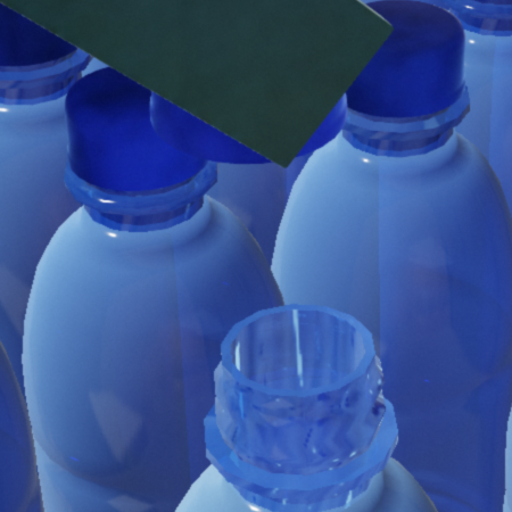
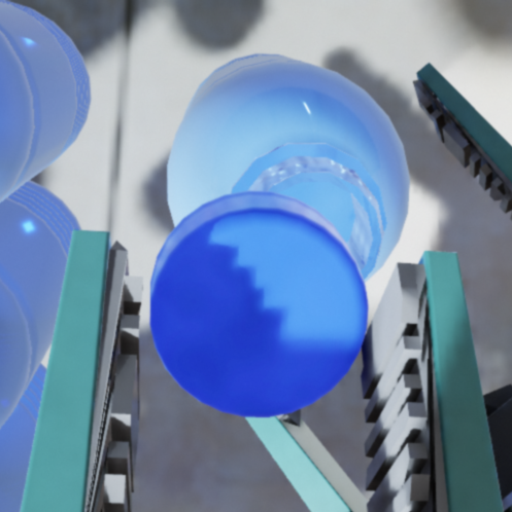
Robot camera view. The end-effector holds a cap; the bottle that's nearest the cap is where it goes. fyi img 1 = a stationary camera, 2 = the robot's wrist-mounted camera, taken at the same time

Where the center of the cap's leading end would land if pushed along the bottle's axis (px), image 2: (247, 241)
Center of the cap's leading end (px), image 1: (249, 113)
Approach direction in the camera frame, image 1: [0.00, 0.81, 0.58]
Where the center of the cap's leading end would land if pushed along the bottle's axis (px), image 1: (259, 312)
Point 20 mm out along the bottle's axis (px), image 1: (294, 241)

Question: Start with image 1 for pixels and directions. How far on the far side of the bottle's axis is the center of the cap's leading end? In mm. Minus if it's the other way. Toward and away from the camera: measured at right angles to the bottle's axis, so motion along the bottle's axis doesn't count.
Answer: 10

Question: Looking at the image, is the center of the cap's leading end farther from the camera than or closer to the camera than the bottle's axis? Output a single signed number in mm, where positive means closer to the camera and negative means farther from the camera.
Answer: -10
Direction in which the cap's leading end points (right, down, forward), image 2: [-0.15, -0.24, 0.96]
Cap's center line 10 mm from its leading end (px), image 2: (260, 311)
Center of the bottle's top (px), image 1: (298, 348)
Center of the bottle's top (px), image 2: (314, 239)
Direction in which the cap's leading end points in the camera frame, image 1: [-0.02, 0.81, 0.59]
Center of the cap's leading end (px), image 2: (255, 293)

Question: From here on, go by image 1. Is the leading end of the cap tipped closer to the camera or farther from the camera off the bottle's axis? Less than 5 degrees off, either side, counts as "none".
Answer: none
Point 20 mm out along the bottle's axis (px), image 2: (326, 264)

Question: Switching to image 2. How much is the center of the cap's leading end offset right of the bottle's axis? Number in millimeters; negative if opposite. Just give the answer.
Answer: -12

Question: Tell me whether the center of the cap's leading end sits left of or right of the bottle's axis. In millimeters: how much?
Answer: Left, 12 mm

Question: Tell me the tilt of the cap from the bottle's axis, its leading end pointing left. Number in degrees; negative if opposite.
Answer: 1

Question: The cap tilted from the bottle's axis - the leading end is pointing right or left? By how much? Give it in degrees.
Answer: Left, 1 degree
